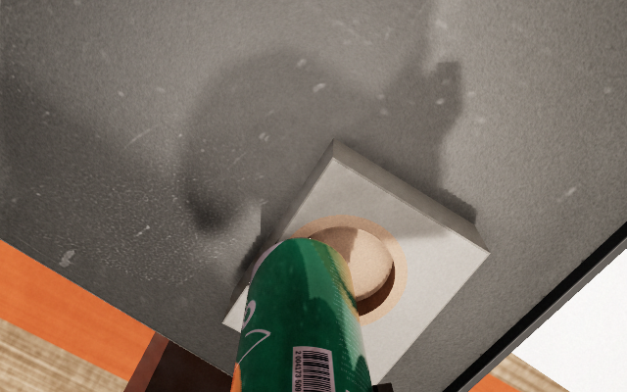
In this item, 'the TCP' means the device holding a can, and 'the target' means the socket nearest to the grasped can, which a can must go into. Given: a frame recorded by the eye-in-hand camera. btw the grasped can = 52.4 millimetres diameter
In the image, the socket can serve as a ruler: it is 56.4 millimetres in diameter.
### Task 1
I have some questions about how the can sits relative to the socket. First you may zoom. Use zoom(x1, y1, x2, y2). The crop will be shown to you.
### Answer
zoom(170, 102, 460, 392)
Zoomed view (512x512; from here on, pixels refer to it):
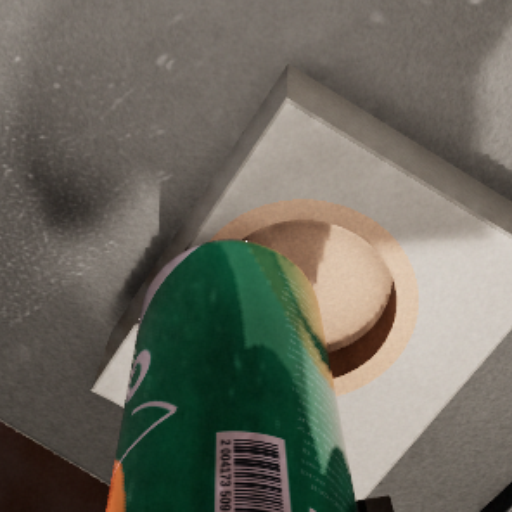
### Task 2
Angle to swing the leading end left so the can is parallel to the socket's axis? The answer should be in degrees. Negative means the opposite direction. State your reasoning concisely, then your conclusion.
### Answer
Leading end at (230, 307)
50 mm back along its center line: (231, 407)
If it were straight, that would be at (216, 411)
The difference has a component of 14.2 px right
At about 4.01 px/mm, that's 14.2 / 4.01 = 3.5 mm
Its rear end leans asin(3.5 / 50) = 4° that way, so its leading end points left
Final answer: -4
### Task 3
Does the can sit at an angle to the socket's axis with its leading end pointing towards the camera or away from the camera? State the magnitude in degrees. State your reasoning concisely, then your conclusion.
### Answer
If it were straight, the can would be seen about 31° from end-on
It's seen about 29° from end-on
Its rear end leans 31 - 29 = 2° towards the camera, so its leading end points away from the camera
Final answer: 2° away
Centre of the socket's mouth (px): (302, 304)
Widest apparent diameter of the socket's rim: 187 px
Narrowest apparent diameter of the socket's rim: 162 px
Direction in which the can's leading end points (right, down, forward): [-0.03, -0.35, 0.93]
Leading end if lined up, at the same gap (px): (302, 309)
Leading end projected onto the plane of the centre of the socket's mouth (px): (231, 303)
